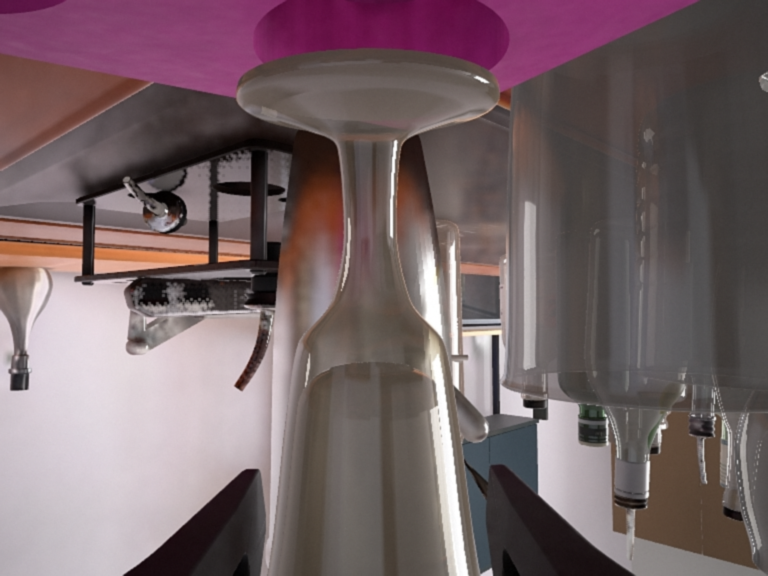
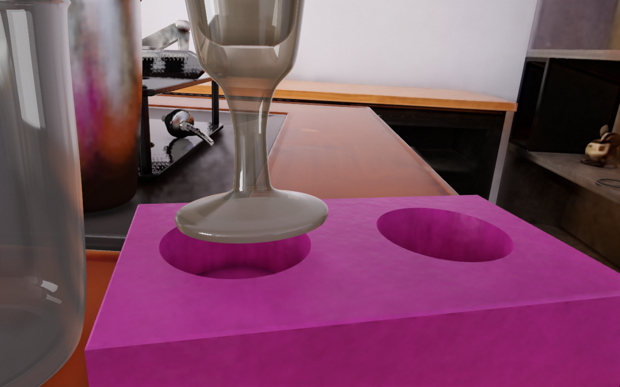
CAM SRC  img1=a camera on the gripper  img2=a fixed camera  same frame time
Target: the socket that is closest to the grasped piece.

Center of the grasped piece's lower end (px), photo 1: (368, 92)
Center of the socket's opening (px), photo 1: (381, 51)
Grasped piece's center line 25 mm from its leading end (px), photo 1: (370, 247)
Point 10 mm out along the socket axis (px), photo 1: (381, 109)
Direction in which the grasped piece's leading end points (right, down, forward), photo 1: [-0.01, -1.00, -0.06]
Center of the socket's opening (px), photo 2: (237, 241)
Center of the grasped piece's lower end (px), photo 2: (253, 216)
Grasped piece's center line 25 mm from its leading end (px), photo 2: (248, 126)
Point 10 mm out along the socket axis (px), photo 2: (237, 209)
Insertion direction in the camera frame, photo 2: [-0.06, 0.95, 0.32]
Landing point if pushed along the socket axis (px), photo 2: (253, 244)
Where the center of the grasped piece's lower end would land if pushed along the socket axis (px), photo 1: (368, 39)
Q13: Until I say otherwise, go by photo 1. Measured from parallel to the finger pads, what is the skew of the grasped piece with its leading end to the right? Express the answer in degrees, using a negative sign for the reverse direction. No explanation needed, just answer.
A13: 0
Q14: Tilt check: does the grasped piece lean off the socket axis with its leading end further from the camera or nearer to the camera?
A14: Nearer
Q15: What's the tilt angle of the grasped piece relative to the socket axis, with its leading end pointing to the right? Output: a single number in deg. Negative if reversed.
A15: 0
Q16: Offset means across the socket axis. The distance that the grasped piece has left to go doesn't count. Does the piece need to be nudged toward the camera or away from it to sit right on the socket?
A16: Away from it
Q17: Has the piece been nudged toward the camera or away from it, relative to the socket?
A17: Toward it
